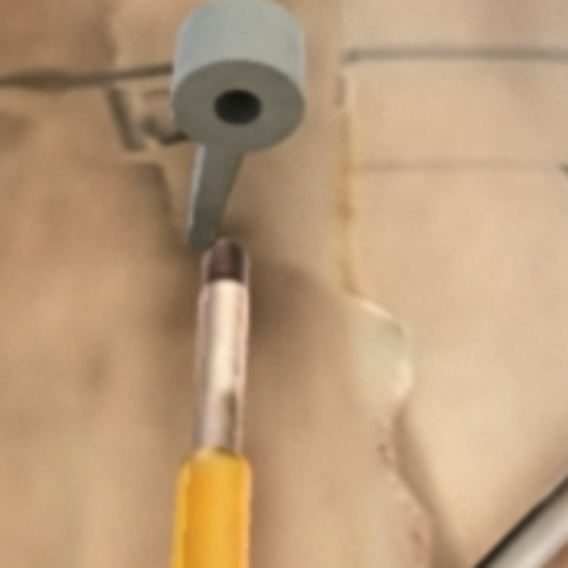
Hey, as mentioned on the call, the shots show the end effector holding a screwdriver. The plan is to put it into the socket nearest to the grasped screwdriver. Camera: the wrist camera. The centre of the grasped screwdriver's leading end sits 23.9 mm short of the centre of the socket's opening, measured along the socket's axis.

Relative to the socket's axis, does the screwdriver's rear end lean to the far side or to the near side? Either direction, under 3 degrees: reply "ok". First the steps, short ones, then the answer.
If it were straight, the screwdriver would be seen about 42° from end-on
It's seen about 32° from end-on
Its rear end leans 42 - 32 = 10° to the near side, so its leading end points to the far side
Final answer: near side
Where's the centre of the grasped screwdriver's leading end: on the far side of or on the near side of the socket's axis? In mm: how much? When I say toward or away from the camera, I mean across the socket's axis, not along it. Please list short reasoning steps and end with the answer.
Leading end at (227, 243), socket at (237, 107)
Gap along the axis ≈ 23.9 mm
Pushed straight in, it lands at (232, 143)
Its miss has a component of 36.3 px to the far side
Scale that way ≈ 5.11 px/mm
Offset = 36.3 / 5.11 = 7.1 mm
Final answer: 7.1 mm to the far side
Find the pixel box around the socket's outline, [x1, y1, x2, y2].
[213, 90, 262, 125]
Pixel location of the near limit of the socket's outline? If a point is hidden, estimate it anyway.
(238, 89)
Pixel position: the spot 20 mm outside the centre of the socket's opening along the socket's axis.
(234, 188)
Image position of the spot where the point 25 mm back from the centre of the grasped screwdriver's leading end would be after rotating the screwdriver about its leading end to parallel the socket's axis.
(220, 372)
